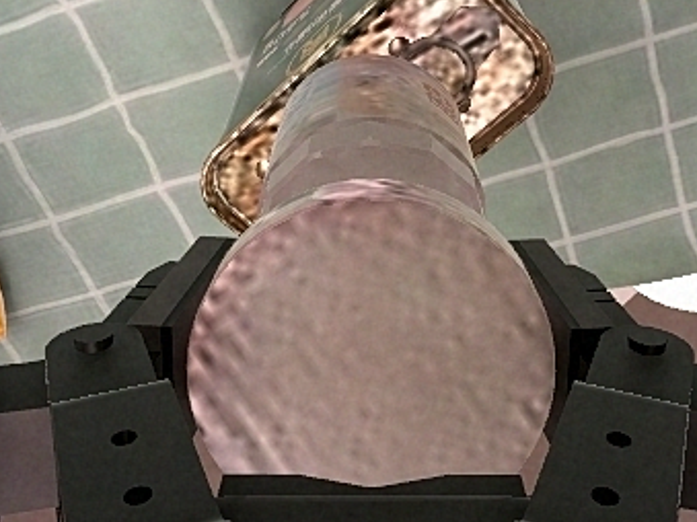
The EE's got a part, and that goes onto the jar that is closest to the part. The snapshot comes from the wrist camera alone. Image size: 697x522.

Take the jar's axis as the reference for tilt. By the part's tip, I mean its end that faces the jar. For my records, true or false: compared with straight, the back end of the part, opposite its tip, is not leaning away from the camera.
True
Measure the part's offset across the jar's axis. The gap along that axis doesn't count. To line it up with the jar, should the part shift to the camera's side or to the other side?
the other side
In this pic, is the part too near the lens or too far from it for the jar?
Too near
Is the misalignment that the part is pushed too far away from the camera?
No
